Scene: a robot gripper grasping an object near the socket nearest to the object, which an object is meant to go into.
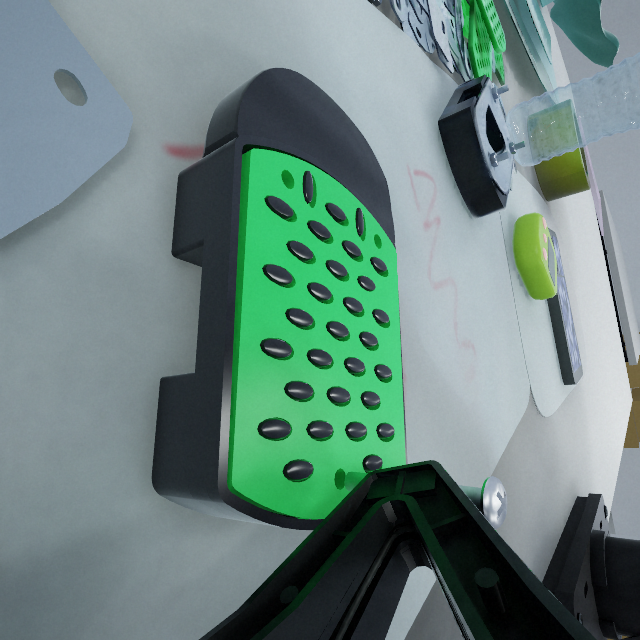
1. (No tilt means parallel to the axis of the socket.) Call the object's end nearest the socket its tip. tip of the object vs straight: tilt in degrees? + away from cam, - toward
+5°

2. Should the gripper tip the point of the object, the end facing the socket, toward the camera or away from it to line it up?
Toward the camera

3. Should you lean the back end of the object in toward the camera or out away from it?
away

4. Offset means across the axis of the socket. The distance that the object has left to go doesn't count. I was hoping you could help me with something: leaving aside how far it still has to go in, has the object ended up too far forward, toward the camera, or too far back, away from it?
forward

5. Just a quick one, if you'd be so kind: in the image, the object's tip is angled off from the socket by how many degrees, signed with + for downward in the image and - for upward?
-3°
